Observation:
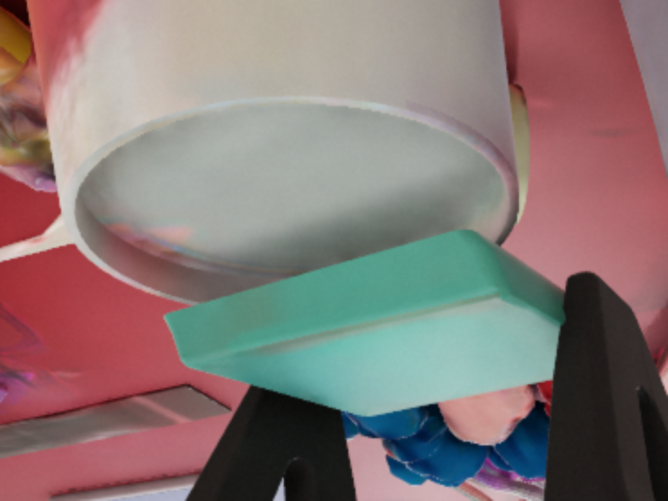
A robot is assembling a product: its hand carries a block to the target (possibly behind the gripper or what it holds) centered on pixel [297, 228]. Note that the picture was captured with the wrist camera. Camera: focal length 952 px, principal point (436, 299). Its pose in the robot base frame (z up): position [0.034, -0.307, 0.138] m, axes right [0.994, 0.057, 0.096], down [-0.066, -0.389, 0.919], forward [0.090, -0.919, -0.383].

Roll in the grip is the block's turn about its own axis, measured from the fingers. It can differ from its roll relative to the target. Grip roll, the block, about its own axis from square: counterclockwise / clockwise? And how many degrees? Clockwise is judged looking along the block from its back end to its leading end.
0 degrees
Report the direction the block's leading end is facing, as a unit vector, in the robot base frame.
[0.03, 0.02, -1.00]
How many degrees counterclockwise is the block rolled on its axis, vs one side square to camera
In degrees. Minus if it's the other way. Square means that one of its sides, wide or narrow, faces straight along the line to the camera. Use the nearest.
34
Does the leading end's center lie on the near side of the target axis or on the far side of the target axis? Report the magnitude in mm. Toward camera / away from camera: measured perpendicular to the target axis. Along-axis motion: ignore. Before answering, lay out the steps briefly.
Leading end at (390, 311), target at (297, 228)
Gap along the axis ≈ 3.7 mm
Pushed straight in, it lands at (388, 287)
Its miss has a component of 64.0 px to the far side
Scale that way ≈ 3.33 px/mm
Offset = 64.0 / 3.33 = 19.2 mm
Answer: 19.2 mm to the far side
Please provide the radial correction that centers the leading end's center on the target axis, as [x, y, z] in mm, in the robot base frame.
[-11.1, 19.2, 0.0]
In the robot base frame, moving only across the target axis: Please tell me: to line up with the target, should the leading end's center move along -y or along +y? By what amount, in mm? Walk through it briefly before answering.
Move right ≈ -11.1 mm, along [1.00, 0.00, 0.00]
Move to the far side ≈ -19.2 mm, along [0.00, -1.00, 0.00]
y: -11.1 × 0.0 + -19.2 × -1.0 = 19.2 mm
Answer: 19.2 mm +y
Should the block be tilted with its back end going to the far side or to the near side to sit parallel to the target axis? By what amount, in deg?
1 degree to the near side
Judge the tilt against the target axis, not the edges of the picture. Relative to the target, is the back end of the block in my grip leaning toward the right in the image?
No
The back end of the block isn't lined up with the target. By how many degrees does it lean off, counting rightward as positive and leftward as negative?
-2°
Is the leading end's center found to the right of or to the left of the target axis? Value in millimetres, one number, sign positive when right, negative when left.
11.1
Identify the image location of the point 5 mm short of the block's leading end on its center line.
(392, 346)
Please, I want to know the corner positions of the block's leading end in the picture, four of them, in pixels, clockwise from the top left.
(158, 312), (461, 210), (606, 311), (344, 378)
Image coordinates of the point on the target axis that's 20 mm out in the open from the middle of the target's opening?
(304, 389)
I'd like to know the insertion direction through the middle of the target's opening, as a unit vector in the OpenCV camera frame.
[-0.10, -0.92, 0.38]
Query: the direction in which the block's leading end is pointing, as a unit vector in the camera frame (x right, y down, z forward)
[-0.06, -0.93, 0.37]
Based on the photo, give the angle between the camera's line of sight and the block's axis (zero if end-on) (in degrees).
69
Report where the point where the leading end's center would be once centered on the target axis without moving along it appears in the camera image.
(298, 256)
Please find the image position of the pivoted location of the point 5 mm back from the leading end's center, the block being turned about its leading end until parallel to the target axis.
(393, 346)
